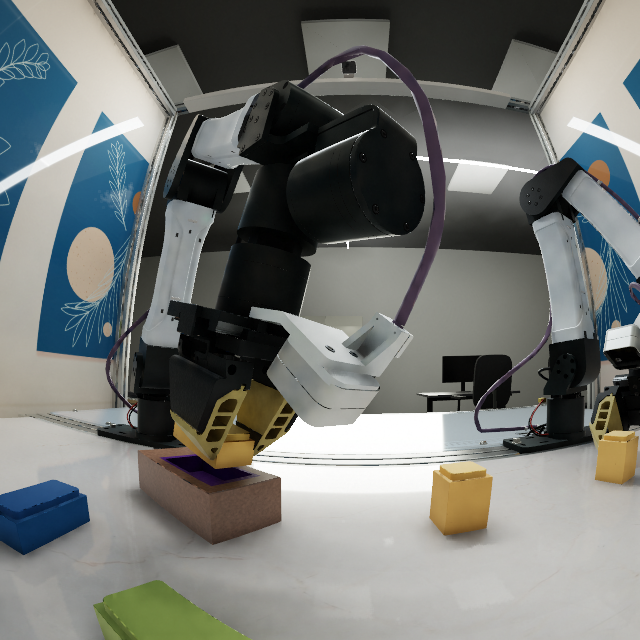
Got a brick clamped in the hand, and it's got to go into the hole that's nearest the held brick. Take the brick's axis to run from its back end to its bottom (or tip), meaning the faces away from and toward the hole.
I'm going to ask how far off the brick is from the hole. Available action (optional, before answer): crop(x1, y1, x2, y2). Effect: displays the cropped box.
crop(130, 410, 290, 570)
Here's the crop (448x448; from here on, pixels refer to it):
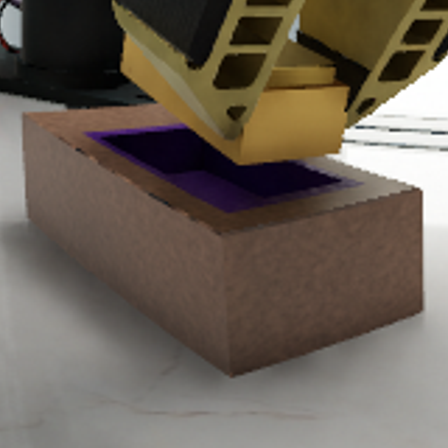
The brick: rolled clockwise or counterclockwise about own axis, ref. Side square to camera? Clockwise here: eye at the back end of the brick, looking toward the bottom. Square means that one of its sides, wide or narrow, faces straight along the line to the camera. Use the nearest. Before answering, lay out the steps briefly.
Across its bottom, its midline runs from [172, 114] to [270, 109]
Square to the camera, that would run from [165, 101] to [280, 122]
So it's rolled about 35° counterclockwise
Answer: counterclockwise
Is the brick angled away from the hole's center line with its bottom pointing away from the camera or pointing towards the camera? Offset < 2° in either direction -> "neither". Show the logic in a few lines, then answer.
If it were straight, the brick would be seen about 77° from end-on
It's seen about 70° from end-on
Its back end leans 77 - 70 = 7° towards the camera, so its bottom points away from the camera
Answer: away
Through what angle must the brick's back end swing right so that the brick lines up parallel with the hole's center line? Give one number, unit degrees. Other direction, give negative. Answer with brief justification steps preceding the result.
Bottom at [223, 112]
10 mm back along its center line: [228, 78]
If it were straight, that would be at [222, 76]
The difference has a component of 5.2 px right
At about 3.69 px/mm, that's 5.2 / 3.69 = 1.4 mm
Its back end leans asin(1.4 / 10) = 8° that way, so its bottom points left
Answer: -8
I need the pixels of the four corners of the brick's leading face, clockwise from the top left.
[120, 71], [211, 71], [341, 154], [238, 165]
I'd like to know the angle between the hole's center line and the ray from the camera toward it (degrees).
74°
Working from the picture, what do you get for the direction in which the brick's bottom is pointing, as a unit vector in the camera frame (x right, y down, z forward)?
[-0.19, 0.98, -0.11]
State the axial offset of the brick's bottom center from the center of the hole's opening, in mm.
12.2 mm
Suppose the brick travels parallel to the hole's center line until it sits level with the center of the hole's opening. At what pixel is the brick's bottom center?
[223, 155]
